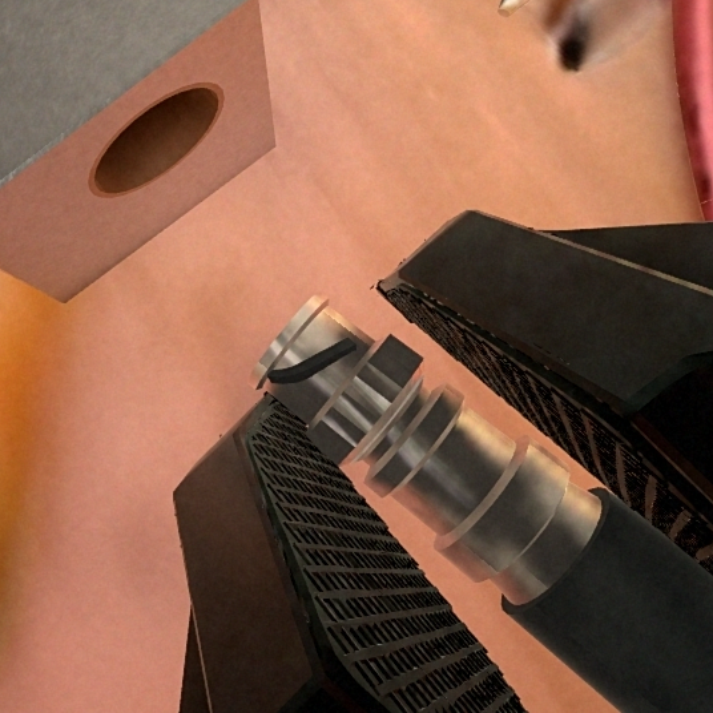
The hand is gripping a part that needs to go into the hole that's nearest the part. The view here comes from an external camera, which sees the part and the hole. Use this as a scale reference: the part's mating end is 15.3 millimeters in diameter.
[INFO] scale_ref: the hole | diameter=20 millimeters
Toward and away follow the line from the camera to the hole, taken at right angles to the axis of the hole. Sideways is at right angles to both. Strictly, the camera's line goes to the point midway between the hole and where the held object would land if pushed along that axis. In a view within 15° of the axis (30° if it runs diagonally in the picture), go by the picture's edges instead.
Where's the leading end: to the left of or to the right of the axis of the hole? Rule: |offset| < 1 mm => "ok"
left
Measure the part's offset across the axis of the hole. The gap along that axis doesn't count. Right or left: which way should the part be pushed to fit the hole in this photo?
It should be pushed to the right.
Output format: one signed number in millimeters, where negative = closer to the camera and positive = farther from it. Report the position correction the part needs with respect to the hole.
5
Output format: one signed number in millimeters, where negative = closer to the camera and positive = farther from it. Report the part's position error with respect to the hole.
-5
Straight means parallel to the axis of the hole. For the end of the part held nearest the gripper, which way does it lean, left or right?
right
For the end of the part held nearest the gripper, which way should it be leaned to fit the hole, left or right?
left
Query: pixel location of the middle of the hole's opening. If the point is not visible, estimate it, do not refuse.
(157, 143)
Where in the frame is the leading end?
(283, 337)
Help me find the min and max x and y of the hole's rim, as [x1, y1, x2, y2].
[94, 87, 218, 193]
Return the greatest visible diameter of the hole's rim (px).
152 px
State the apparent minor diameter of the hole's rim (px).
60 px
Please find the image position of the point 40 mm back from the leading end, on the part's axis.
(646, 623)
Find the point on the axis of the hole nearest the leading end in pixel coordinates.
(305, 328)
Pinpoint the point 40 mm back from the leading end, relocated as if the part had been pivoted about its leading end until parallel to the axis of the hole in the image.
(566, 698)
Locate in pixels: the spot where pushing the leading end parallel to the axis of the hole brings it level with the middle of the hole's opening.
(131, 143)
